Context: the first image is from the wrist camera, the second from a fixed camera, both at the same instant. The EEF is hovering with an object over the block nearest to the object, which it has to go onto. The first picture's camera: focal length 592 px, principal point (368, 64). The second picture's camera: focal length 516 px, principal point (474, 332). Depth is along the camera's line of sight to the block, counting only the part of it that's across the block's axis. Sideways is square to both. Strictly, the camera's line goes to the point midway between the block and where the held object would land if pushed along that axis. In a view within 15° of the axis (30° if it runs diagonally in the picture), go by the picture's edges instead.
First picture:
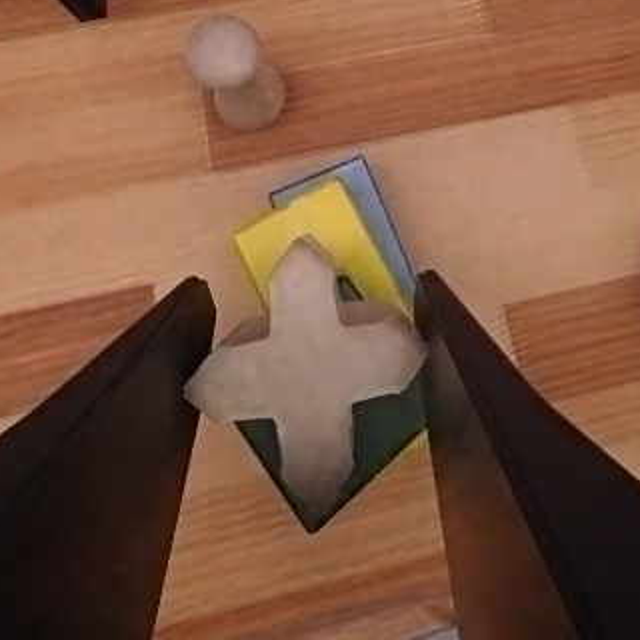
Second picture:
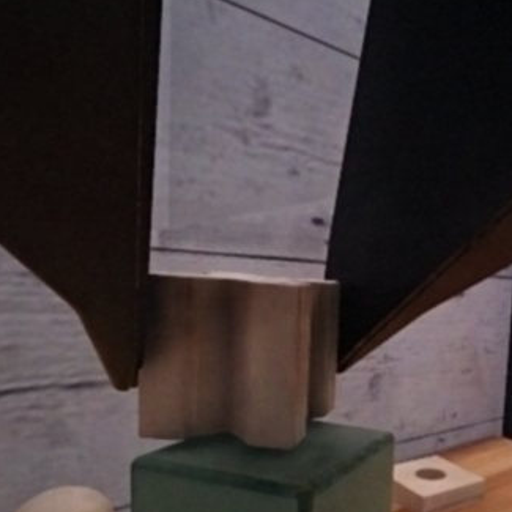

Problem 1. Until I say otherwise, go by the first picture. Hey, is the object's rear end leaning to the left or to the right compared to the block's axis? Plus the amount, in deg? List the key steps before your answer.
Leading end at (316, 334)
20 mm back along its center line: (310, 361)
If it were straight, that would be at (311, 357)
The difference has a component of 1.3 px to the left
At about 7.15 px/mm, that's 1.3 / 7.15 = 0.2 mm
Its rear end leans asin(0.2 / 20) = 1° that way, so its leading end points to the right
=> 1° left
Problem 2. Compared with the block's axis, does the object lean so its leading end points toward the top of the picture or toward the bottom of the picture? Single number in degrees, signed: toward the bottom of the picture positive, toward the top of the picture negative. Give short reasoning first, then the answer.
Leading end at (316, 334)
20 mm back along its center line: (310, 361)
If it were straight, that would be at (311, 357)
The difference has a component of 4.2 px toward the bottom of the picture
At about 7.84 px/mm, that's 4.2 / 7.84 = 0.5 mm
Its rear end leans asin(0.5 / 20) = 1° that way, so its leading end points toward the top of the picture
=> -1
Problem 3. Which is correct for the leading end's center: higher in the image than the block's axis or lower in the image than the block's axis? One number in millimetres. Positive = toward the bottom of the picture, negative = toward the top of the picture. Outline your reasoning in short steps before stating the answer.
Leading end at (316, 334), block at (328, 399)
Gap along the axis ≈ 0.9 mm
Pushed straight on, it lands at (316, 333)
Its miss has a component of 65.4 px toward the top of the picture
Scale that way ≈ 6.41 px/mm
Offset = 65.4 / 6.41 = 10.2 mm
=> -10.2
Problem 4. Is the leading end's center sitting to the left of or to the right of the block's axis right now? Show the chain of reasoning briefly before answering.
Leading end at (316, 334), block at (328, 399)
Gap along the axis ≈ 0.9 mm
Pushed straight on, it lands at (316, 333)
Its miss has a component of 13.0 px to the left
Scale that way ≈ 5.83 px/mm
Offset = 13.0 / 5.83 = 2.2 mm
=> left
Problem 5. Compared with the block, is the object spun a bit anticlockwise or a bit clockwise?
anticlockwise
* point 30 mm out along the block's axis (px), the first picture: (324, 464)
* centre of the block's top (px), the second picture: (279, 441)
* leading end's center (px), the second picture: (249, 421)
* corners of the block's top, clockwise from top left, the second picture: (125, 456), (261, 409), (398, 430), (307, 490)
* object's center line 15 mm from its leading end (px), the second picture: (251, 336)
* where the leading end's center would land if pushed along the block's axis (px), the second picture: (248, 426)
